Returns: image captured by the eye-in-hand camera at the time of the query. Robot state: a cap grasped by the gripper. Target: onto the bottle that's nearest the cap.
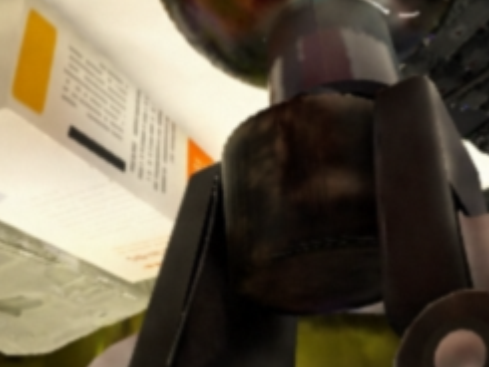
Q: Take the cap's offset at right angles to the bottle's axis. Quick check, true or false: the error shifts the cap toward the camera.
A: True
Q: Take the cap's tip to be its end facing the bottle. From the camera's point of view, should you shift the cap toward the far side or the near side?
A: The far side
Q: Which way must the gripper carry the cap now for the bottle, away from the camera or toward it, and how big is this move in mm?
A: Away from the camera, 2.9 mm.
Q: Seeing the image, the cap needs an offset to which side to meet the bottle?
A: The right
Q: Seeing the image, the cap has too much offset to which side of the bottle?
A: The left
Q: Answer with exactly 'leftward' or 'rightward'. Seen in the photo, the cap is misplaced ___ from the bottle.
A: leftward
